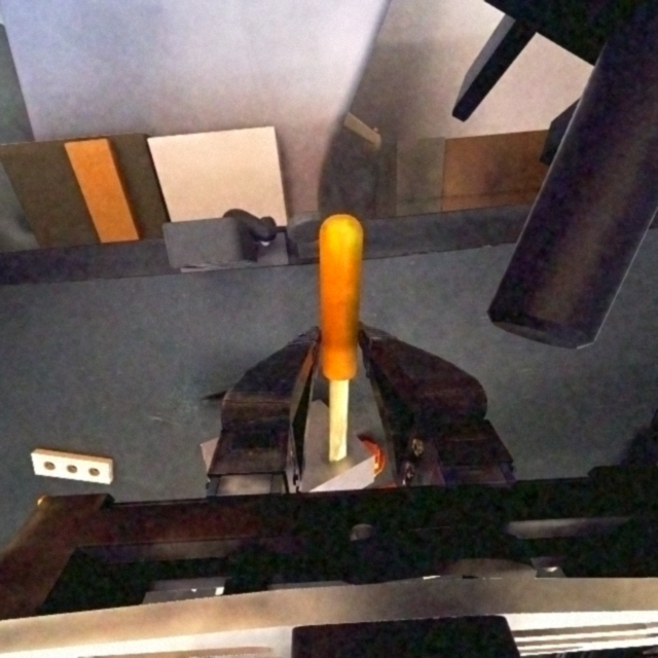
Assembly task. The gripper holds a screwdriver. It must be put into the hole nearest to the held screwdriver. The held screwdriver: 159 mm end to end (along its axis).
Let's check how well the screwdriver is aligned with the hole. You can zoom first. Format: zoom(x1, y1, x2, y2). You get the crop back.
zoom(280, 390, 390, 500)
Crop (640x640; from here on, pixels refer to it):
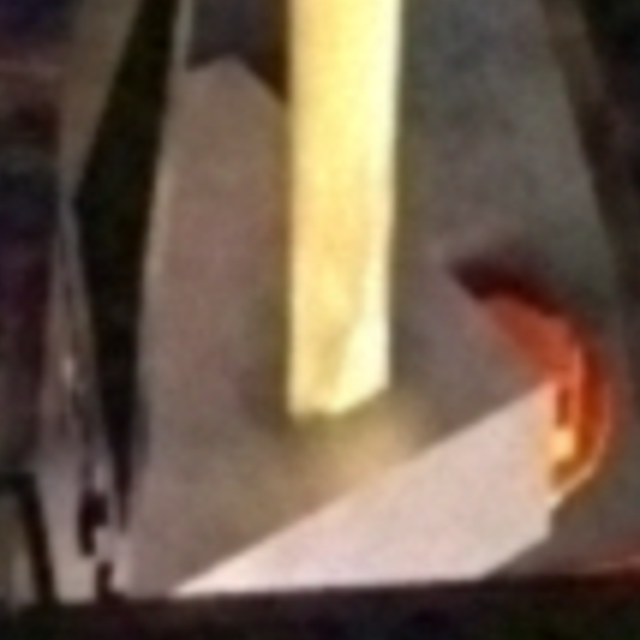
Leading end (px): (339, 400)
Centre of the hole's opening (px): (295, 387)
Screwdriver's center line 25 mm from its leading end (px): (341, 255)
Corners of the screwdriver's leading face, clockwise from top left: (288, 413), (374, 367), (389, 388), (303, 435)
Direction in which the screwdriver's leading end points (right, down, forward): [0.01, 0.88, 0.47]
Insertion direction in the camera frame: [0.02, 0.93, 0.36]
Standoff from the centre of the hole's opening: 1.1 mm
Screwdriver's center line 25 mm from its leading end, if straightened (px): (337, 236)
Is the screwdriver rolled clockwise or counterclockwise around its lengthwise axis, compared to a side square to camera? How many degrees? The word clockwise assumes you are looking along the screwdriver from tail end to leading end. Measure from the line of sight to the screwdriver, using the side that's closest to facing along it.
33° counterclockwise
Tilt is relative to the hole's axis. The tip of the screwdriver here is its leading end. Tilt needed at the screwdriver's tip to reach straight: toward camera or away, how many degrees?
Toward, 7°
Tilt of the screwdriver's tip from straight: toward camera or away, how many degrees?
Away, 7°
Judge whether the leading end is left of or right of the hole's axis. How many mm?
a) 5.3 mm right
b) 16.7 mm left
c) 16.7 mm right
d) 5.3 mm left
a
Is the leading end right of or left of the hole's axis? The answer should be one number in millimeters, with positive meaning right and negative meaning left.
5.3
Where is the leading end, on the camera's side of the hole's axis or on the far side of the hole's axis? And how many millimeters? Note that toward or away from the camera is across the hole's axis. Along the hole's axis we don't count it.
3.1 mm to the camera's side
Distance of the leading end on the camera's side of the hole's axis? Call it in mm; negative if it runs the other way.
3.1
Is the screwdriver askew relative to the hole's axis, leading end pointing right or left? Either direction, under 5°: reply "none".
none
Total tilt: 7°
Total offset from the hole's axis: 6.1 mm
